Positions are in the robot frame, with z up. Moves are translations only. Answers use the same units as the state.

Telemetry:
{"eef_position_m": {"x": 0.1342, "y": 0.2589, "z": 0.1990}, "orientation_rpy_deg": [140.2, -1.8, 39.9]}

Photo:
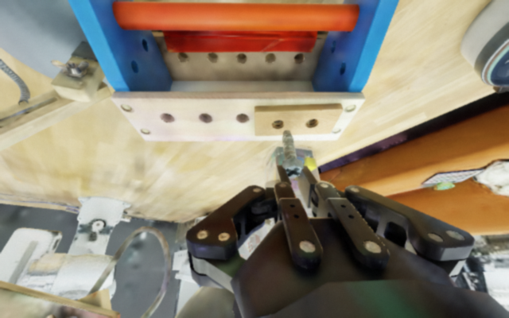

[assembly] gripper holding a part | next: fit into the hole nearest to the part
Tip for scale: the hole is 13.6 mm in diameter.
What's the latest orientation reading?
[140.2, -1.8, 39.9]
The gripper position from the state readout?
{"x": 0.1342, "y": 0.2589, "z": 0.1990}
